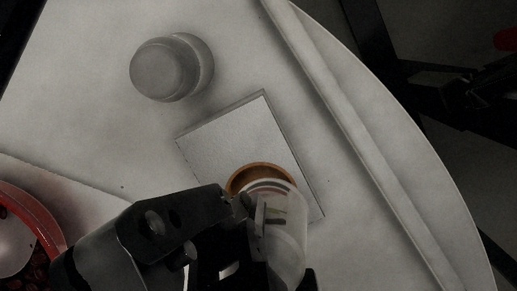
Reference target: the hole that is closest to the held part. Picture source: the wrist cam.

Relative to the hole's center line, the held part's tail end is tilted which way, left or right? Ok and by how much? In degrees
5 degrees left
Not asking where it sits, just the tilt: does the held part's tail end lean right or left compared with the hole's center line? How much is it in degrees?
5 degrees left
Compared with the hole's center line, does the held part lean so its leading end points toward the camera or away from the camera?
toward
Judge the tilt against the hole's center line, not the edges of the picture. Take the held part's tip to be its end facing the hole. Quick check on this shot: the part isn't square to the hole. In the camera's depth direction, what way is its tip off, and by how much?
Toward the camera, 3°
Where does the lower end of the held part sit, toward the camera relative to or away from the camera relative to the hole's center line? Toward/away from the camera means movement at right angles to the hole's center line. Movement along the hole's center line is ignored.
toward
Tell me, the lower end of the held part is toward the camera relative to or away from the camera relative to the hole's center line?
toward
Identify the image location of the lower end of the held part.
(270,212)
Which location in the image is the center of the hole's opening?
(261,197)
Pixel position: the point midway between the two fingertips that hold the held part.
(269,244)
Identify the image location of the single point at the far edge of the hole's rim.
(260,228)
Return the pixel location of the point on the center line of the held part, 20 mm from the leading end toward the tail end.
(267,230)
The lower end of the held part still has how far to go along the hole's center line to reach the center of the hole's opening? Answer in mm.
35.0 mm
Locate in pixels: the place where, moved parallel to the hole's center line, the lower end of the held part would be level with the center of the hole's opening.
(270,190)
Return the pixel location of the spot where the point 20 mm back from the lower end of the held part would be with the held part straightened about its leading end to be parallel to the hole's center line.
(270,228)
